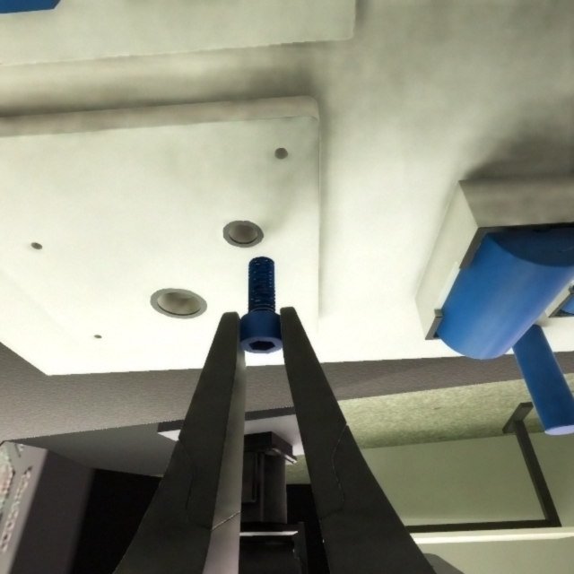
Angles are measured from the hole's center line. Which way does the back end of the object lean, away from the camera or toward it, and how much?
Away from the camera, 4 degrees.
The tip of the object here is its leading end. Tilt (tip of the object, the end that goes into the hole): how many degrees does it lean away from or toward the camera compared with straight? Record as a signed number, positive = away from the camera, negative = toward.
-4°
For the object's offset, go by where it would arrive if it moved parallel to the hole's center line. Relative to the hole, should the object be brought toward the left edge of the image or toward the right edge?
It should be brought toward the left edge.
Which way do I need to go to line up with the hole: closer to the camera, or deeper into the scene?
Closer to the camera.
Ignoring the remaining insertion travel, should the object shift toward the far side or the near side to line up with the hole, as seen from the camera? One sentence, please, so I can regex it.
It should shift toward the near side.
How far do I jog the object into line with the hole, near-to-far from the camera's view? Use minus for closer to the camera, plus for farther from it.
-3 mm
